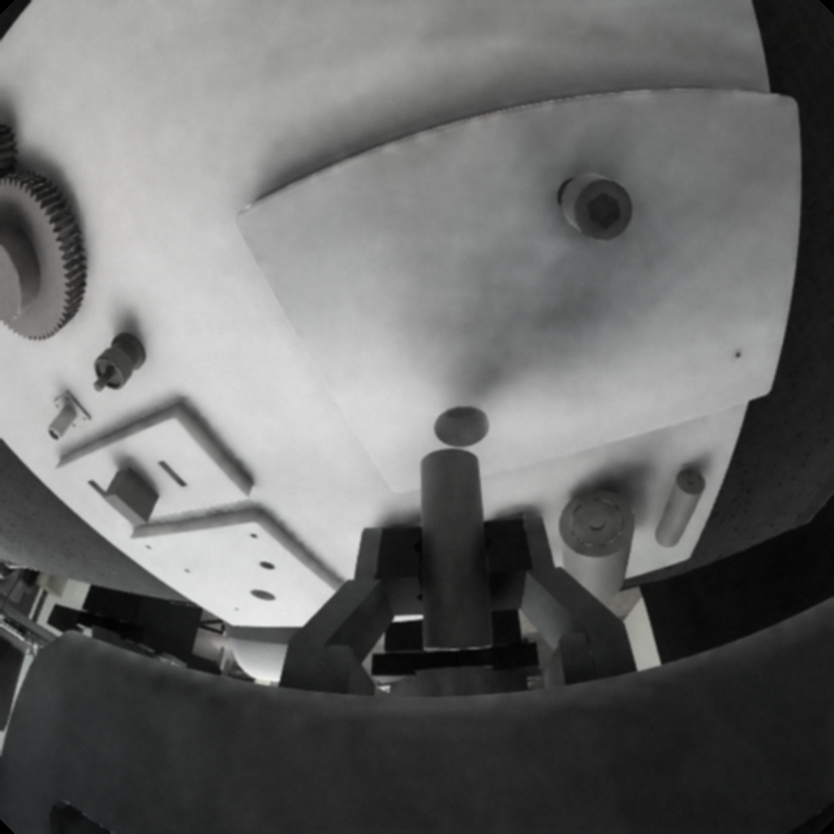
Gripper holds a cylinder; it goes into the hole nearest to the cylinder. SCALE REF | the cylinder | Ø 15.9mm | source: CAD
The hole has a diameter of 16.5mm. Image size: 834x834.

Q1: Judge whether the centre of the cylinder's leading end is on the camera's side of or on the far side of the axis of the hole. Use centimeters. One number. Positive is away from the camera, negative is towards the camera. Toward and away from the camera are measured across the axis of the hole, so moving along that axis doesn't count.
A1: -0.23
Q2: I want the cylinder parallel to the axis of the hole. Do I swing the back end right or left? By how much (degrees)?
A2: Right, 1°
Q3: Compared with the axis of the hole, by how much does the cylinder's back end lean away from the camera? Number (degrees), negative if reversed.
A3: 14
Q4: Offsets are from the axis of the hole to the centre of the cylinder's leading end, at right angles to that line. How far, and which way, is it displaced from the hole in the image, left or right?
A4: 4.6 mm left
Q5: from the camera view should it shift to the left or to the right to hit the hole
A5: to the right
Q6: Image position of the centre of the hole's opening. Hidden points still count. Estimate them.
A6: (462, 427)
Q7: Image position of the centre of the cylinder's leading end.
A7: (449, 461)
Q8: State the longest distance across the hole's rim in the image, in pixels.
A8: 55 px
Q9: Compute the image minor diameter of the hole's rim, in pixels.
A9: 40 px
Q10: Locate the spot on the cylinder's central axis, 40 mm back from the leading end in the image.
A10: (456, 610)
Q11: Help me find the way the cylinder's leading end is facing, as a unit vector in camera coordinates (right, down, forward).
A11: [-0.01, -0.83, 0.56]
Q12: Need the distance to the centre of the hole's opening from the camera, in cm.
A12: 12.2 cm
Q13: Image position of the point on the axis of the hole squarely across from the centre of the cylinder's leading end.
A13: (466, 465)
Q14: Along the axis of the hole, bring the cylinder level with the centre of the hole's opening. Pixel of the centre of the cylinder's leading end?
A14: (446, 423)
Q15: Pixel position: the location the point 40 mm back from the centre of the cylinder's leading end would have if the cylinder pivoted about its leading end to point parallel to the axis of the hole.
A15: (457, 600)
